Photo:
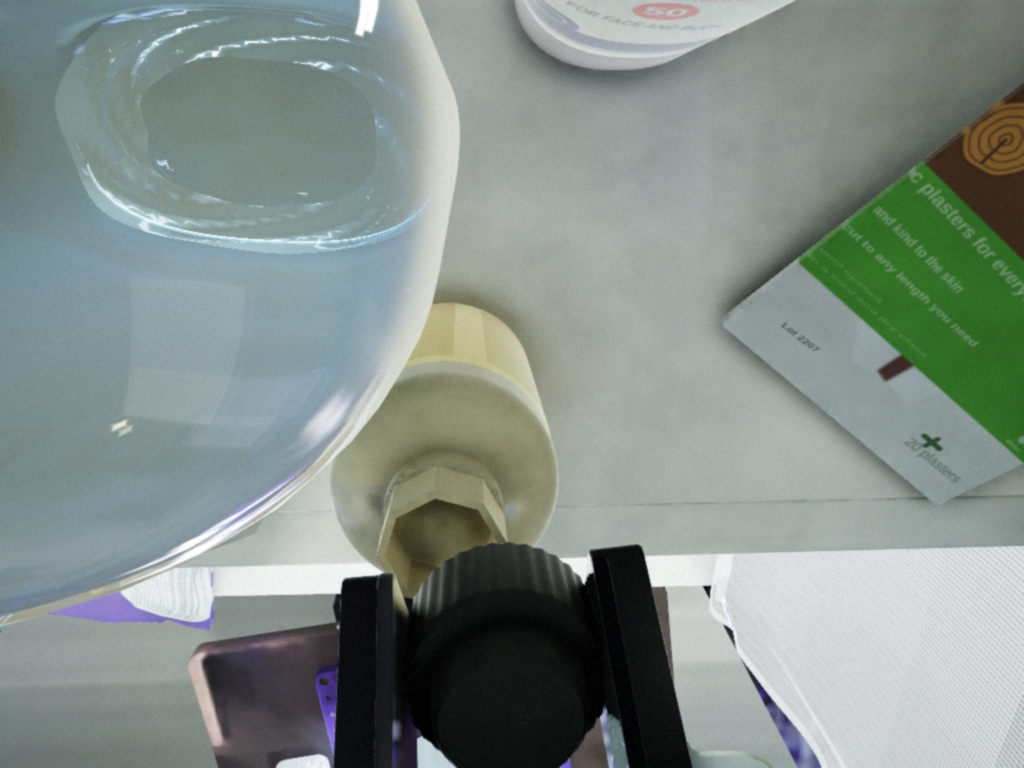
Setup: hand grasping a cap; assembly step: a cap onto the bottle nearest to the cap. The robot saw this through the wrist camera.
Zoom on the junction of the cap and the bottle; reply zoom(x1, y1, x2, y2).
zoom(290, 308, 750, 768)
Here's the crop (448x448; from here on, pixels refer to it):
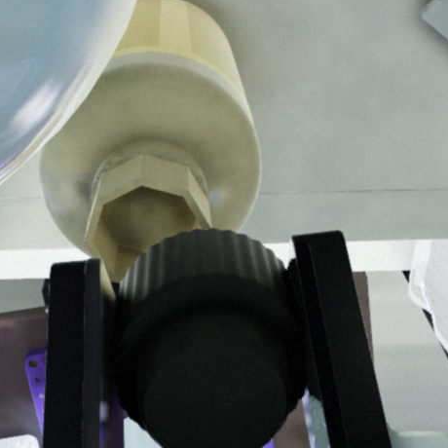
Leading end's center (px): (206,310)
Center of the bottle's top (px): (147,236)
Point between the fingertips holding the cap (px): (202,269)
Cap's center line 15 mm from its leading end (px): (212,375)
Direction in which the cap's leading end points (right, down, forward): [-0.06, -0.26, 0.96]
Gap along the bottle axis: 21.1 mm
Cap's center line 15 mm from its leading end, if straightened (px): (212,378)
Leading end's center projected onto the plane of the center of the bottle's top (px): (201,239)
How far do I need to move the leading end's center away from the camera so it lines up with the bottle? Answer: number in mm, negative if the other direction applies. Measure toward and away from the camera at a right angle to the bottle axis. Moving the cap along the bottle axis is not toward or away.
-0.8
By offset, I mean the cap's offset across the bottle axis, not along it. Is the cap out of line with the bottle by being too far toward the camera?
No
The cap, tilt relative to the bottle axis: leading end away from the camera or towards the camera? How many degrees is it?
2° away
